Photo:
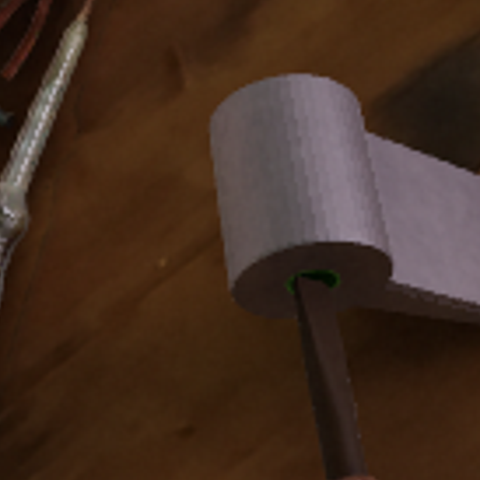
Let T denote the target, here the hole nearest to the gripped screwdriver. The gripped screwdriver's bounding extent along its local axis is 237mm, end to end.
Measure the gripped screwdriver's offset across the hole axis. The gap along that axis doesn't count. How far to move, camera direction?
2.9 mm away from the camera.
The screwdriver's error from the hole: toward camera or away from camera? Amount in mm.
Toward camera, 2.9 mm.
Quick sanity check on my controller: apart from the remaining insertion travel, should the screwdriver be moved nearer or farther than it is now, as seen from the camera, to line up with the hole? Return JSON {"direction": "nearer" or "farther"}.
{"direction": "farther"}
